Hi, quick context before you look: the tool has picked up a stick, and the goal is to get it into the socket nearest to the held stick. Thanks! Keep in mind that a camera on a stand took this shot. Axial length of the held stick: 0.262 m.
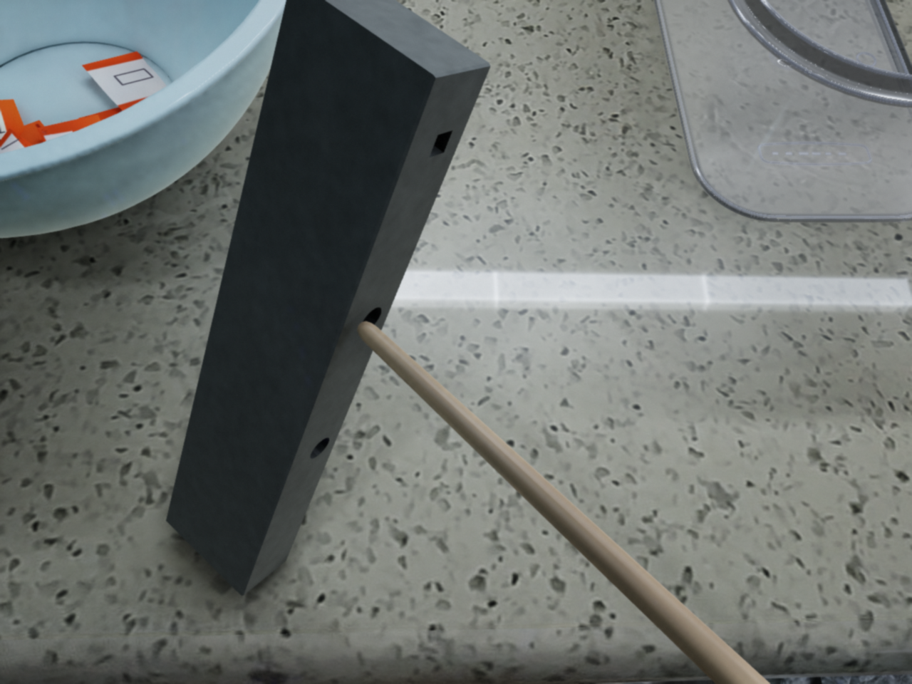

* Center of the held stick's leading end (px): (360, 324)
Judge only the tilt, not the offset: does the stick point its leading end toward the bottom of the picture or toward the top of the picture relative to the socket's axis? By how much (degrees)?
4° up
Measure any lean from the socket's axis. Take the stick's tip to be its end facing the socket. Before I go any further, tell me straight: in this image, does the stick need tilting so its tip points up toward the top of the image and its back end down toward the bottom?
No
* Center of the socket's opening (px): (370, 319)
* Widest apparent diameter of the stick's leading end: 18 px
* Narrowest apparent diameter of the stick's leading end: 5 px
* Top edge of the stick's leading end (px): (366, 318)
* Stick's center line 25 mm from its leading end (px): (458, 416)
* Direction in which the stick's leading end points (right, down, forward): [-0.73, -0.66, 0.18]
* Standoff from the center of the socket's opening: 2.0 mm
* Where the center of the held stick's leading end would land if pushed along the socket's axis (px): (352, 318)
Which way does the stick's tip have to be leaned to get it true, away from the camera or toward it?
Away
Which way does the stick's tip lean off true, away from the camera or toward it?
Toward
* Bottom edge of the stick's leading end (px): (353, 331)
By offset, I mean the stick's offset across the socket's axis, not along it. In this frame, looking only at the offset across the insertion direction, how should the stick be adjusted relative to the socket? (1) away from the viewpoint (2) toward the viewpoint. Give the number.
1
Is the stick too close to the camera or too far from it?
Too close
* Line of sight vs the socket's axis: 69°
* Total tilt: 6°
